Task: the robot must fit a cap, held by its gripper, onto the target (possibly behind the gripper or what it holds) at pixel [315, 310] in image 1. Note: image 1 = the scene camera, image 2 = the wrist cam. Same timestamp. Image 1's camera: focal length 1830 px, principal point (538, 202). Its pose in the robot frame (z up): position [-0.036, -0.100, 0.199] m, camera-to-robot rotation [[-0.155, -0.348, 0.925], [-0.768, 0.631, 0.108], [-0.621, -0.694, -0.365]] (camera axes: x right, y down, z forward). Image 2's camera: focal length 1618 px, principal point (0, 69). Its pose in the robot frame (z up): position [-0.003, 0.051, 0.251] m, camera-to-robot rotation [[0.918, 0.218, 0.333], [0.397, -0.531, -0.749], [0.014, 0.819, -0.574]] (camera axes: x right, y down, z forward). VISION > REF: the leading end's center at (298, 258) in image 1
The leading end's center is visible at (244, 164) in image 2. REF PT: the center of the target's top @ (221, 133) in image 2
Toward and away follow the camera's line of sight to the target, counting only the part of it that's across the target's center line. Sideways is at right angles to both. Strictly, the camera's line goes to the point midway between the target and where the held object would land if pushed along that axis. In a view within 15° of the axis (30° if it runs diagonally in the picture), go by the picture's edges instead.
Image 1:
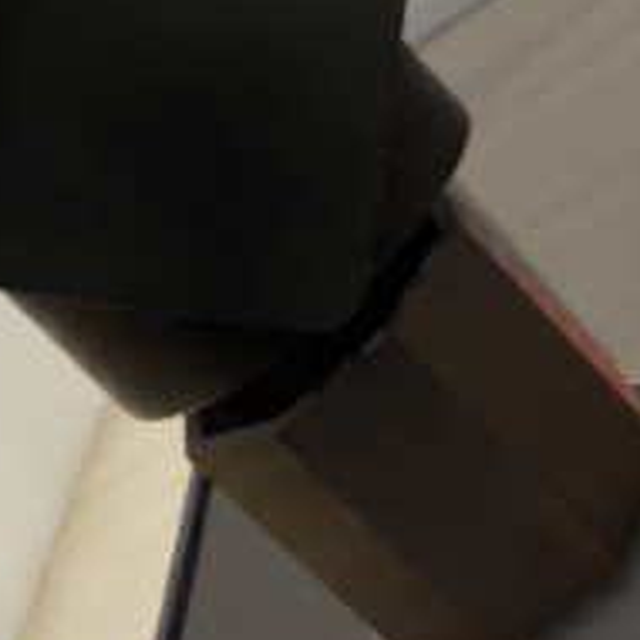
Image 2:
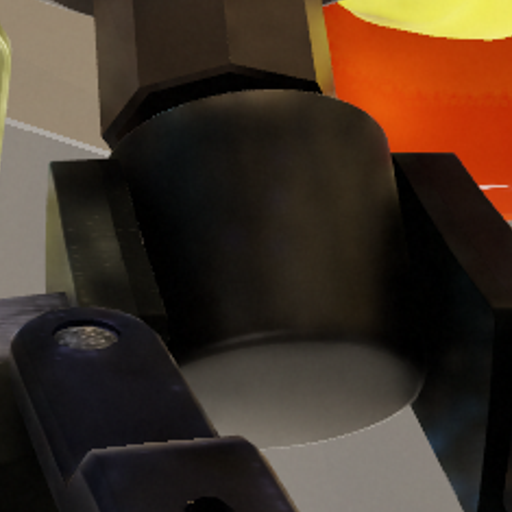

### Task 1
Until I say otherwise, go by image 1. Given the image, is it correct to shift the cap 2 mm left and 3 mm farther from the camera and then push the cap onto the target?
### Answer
No. That move goes the wrong way. Shift the cap 2 mm left and 3 mm closer to the camera. Then push it straight on.
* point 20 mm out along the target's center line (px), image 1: (103, 96)
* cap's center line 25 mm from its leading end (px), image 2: (273, 387)
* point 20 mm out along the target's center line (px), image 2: (239, 304)
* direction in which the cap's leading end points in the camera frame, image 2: [-0.03, -0.84, 0.55]
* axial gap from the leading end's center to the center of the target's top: 3 mm
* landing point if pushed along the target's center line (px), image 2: (241, 143)
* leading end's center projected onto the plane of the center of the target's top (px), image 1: (323, 284)
